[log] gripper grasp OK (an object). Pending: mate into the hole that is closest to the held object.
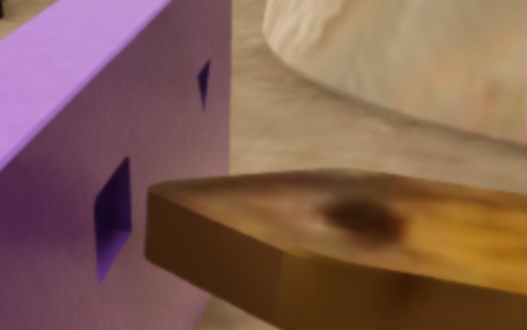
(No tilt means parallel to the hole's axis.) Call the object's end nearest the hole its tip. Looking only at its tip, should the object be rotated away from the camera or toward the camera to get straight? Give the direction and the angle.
Away from the camera, 5.3°
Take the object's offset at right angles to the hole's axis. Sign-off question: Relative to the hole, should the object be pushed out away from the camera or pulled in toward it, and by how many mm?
In toward the camera, 3 mm
